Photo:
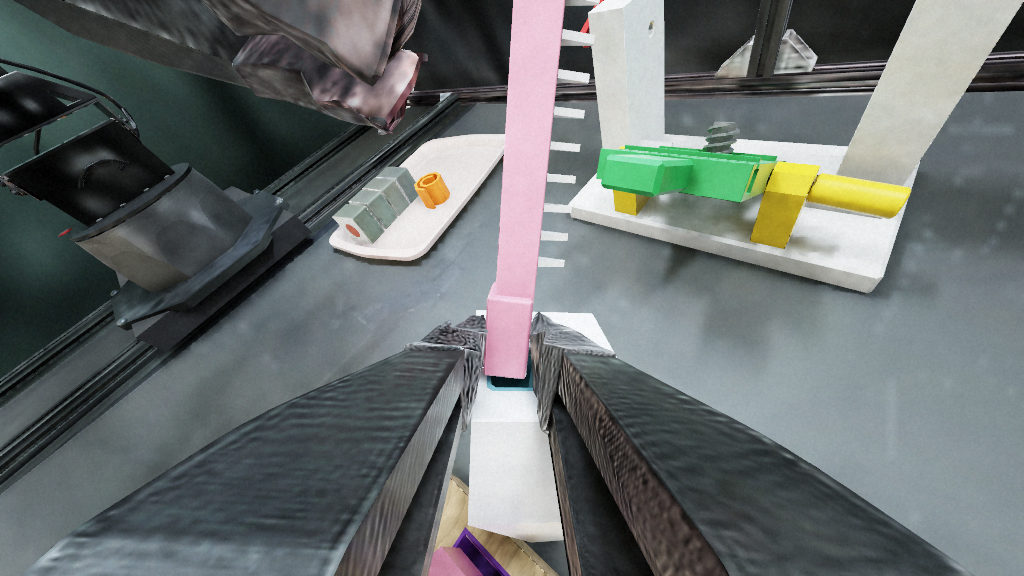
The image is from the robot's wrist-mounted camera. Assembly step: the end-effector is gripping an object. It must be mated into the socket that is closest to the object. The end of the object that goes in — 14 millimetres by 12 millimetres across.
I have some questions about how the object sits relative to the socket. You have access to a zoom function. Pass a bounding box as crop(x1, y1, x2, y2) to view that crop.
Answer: crop(380, 160, 650, 430)
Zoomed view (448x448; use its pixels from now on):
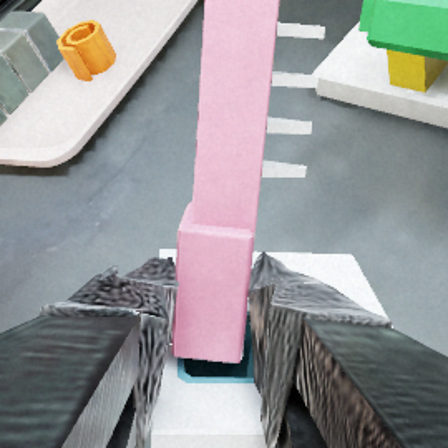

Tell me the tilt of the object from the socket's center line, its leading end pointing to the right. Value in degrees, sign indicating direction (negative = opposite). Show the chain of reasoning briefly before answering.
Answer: Leading end at (209, 340)
50 mm back along its center line: (232, 50)
If it were straight, that would be at (234, 55)
The difference has a component of 3.5 px to the left
At about 6.98 px/mm, that's 3.5 / 6.98 = 0.5 mm
Its rear end leans asin(0.5 / 50) = 1° that way, so its leading end points to the right
Answer: 1

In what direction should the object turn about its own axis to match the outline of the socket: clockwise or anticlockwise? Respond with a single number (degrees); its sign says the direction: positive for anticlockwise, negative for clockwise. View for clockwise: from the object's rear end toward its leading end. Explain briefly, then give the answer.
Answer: Across its leading end, its midline runs from (176, 336) to (242, 343)
Matched to the socket, that would run from (175, 339) to (242, 340)
So it's rolled about 9° clockwise
Answer: 9

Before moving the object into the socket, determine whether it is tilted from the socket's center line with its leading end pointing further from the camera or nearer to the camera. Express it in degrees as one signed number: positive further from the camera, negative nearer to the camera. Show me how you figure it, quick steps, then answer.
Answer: If it were straight, the object would be seen about 51° from end-on
It's seen about 56° from end-on
Its rear end leans 56 - 51 = 5° further from the camera, so its leading end points nearer to the camera
Answer: -5

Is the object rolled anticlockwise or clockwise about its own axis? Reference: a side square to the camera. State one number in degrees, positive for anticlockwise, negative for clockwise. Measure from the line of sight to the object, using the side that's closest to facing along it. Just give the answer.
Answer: -3
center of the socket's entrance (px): (226, 343)
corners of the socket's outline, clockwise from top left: (183, 314), (261, 315), (275, 378), (184, 377)
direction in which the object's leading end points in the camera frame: [-0.07, 0.93, 0.35]
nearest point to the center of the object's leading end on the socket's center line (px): (227, 330)
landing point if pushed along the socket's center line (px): (208, 353)
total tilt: 5°
